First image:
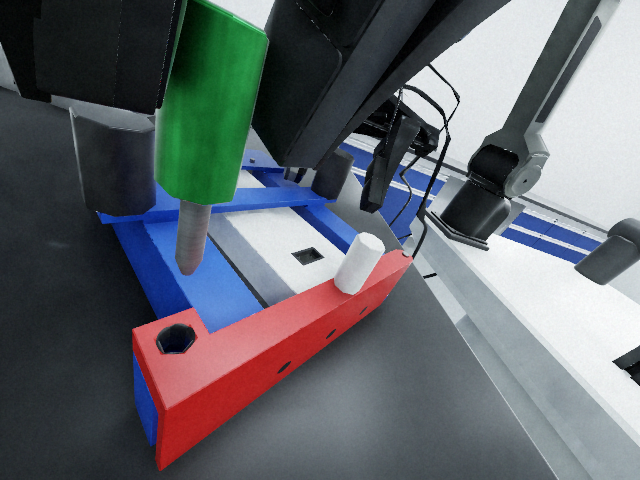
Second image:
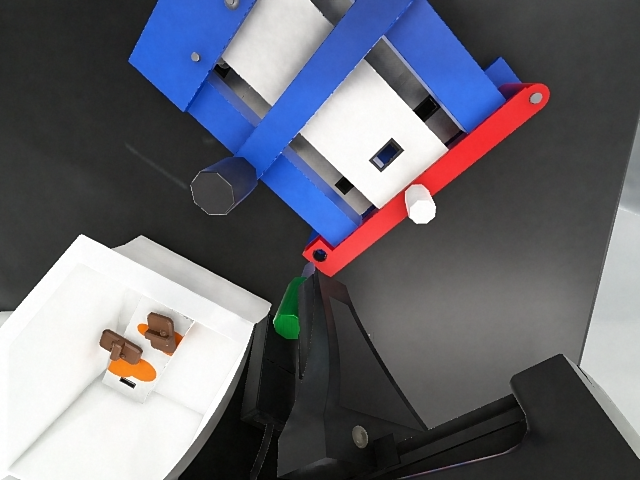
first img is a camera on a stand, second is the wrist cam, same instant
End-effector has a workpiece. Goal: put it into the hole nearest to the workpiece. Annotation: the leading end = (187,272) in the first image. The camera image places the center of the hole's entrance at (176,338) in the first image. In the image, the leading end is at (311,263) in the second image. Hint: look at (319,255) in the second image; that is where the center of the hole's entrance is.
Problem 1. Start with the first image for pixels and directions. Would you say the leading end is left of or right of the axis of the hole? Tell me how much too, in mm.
0.6 mm right

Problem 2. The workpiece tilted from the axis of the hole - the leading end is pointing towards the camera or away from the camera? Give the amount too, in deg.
1 deg away

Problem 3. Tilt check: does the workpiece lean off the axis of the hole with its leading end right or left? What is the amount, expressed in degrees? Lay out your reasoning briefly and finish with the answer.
Leading end at (187,272)
50 mm back along its center line: (218,35)
If it were straight, that would be at (216,34)
The difference has a component of 2.4 px right
At about 7.8 px/mm, that's 2.4 / 7.8 = 0.3 mm
Its tail end leans asin(0.3 / 50) = 0° that way
Answer: 0 deg

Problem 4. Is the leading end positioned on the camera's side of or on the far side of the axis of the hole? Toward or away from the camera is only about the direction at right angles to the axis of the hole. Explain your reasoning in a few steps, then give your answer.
The first image: leading end at (187,272), hole at (176,338)
The second image: leading end at (311,263), hole at (319,255)
Let g be the gap along the axis, d the offset away from the first image's camera, and s the offset to the right in the first image
s ≈ 0.6 mm
In the first image it looks 15.4 mm out along the axis: 0.55 g + 0.84 d - 0.01 s = 15.4
In the second image it looks 5.7 mm out along the axis: 0.51 g - 0.69 d - 0.52 s = 5.7
Solving: g = 19.4 mm, d = 5.6 mm
Answer: Far side
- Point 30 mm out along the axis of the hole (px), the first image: (186,255)
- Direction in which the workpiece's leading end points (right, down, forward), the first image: [-0.37, 0.78, 0.51]
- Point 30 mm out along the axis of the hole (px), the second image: (310,282)
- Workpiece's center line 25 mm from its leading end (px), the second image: (302,289)
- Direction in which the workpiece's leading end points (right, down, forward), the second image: [0.15, -0.45, 0.88]
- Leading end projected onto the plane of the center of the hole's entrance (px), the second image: (317,247)
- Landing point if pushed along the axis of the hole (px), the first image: (181,320)

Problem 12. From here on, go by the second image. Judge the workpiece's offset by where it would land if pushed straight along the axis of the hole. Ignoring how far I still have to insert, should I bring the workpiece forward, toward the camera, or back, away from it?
I should bring it back.
